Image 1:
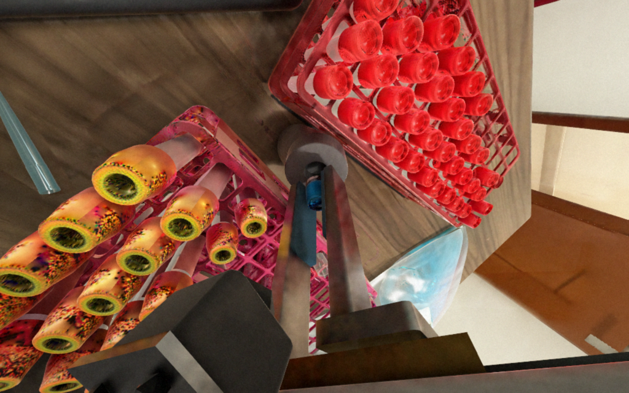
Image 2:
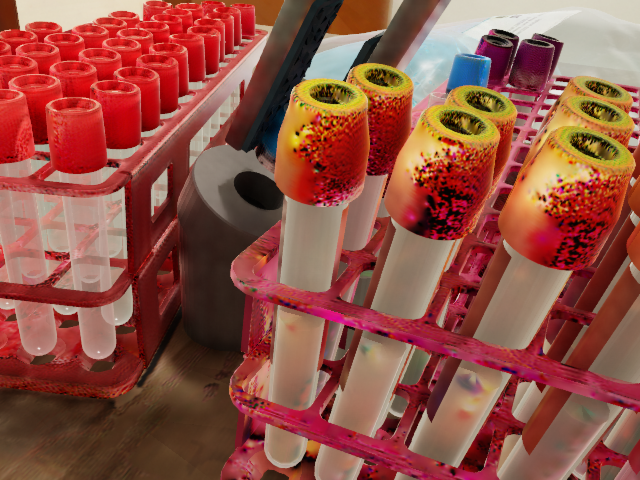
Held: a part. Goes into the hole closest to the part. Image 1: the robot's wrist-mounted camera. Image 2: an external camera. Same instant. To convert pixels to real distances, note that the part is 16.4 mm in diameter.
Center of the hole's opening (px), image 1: (316, 172)
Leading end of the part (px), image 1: (317, 184)
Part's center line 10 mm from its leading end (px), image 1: (318, 194)
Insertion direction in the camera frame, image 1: [0.00, -0.66, 0.75]
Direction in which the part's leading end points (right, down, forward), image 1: [-0.03, -0.69, 0.72]
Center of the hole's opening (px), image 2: (259, 190)
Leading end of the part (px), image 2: (278, 161)
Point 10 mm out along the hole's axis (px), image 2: (271, 168)
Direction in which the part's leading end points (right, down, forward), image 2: [-0.47, 0.69, 0.55]
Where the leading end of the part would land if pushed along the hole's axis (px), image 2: (263, 188)
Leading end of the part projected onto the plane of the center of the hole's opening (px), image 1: (317, 174)

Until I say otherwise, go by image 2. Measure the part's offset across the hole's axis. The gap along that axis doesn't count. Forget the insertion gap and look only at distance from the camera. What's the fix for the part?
Move it toward the camera.

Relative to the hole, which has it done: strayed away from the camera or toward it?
away

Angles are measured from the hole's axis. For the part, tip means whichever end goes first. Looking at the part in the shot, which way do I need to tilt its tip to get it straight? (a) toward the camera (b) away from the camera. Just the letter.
b

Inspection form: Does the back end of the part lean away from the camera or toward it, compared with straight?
The back end leans 3° away from the camera.

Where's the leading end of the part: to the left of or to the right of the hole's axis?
Right

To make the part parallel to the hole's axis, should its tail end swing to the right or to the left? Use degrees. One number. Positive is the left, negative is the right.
1

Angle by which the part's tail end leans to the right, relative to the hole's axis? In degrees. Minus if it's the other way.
1

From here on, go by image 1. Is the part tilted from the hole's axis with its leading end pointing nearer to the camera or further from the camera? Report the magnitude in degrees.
Nearer, 3 degrees
